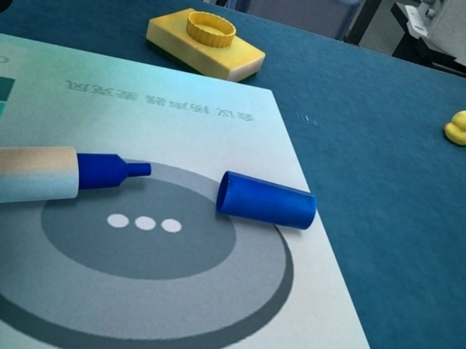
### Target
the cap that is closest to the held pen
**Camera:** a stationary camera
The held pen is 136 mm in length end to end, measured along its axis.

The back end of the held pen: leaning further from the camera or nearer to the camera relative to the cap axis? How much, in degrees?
16° nearer

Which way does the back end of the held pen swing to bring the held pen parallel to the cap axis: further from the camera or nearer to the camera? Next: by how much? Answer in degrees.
16° further

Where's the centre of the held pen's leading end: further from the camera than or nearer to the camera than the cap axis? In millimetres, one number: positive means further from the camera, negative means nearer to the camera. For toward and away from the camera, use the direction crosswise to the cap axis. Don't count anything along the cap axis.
-1

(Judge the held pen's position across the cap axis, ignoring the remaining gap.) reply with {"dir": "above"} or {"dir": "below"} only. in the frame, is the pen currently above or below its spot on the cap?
{"dir": "above"}

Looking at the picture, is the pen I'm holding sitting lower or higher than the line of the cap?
higher

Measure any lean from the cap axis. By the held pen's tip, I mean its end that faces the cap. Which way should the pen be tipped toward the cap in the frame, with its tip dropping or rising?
dropping
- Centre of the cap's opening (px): (222, 191)
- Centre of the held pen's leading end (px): (149, 169)
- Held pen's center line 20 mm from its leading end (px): (82, 171)
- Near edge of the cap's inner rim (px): (226, 192)
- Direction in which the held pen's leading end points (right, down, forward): [0.88, -0.04, 0.47]
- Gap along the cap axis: 24 mm
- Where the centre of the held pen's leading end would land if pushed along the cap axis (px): (224, 187)
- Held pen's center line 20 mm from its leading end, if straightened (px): (83, 153)
